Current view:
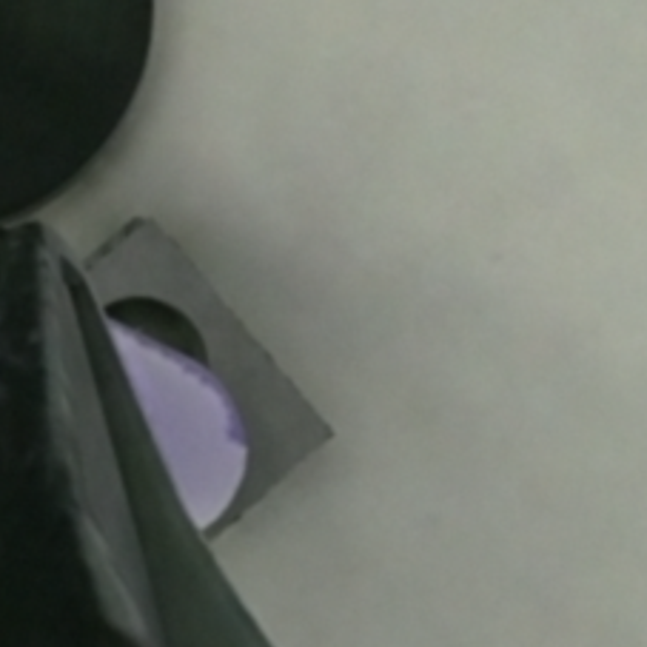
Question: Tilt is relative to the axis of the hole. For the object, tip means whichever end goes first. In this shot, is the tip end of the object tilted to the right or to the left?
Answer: It's tilted to the right.
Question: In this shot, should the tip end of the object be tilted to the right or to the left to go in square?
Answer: It should be tilted to the left.
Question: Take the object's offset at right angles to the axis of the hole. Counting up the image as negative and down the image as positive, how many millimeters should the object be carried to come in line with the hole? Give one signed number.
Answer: -14 mm
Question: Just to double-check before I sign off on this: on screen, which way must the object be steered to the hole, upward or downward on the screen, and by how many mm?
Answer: Upward, 14 mm
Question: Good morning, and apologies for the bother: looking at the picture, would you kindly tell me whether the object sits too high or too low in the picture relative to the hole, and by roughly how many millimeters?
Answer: Too low, by 14 mm
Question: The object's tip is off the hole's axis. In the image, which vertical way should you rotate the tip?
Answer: Up
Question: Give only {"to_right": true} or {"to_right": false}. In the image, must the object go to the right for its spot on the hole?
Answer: {"to_right": false}
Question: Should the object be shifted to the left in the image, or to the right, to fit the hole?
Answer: It should be shifted to the left.
